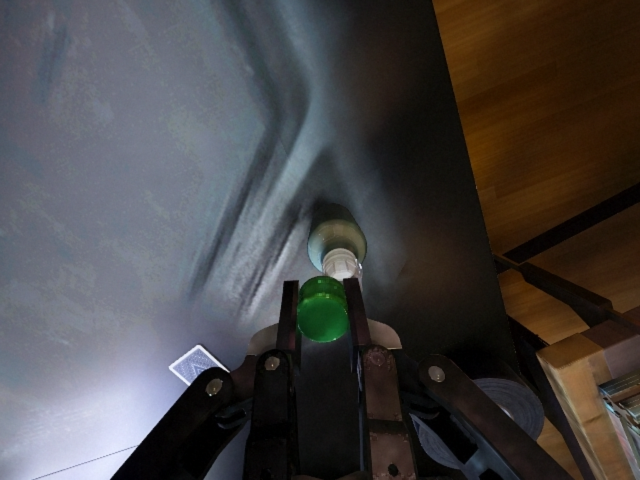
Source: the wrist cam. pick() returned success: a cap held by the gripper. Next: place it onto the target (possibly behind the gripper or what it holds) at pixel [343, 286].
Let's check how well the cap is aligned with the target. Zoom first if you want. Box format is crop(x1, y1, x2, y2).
crop(250, 210, 410, 370)
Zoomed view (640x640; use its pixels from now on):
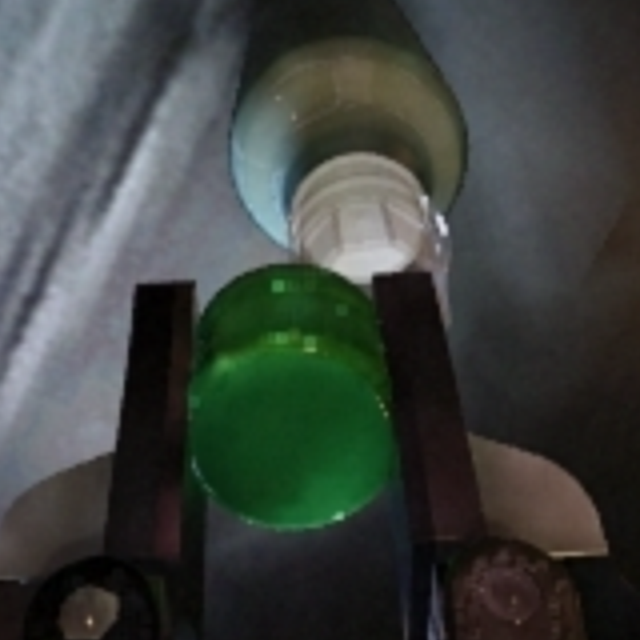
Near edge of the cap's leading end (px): [281, 260]
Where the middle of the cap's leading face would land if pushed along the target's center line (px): [290, 325]
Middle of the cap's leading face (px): [290, 351]
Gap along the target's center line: 6.9 mm
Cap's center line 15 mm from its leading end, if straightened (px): [290, 417]
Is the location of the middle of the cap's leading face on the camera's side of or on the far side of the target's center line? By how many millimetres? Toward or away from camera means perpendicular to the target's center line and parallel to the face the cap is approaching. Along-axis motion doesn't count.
Far side, 1.6 mm
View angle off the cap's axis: 29°
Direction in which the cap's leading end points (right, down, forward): [0.01, -0.27, 0.96]
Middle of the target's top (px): [375, 307]
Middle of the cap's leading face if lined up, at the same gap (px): [380, 332]
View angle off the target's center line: 27°
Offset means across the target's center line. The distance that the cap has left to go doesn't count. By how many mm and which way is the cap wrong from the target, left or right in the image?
11.6 mm left
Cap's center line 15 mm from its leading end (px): [291, 416]
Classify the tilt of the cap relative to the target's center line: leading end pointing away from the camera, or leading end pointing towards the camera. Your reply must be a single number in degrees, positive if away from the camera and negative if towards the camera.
0
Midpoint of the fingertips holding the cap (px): [286, 328]
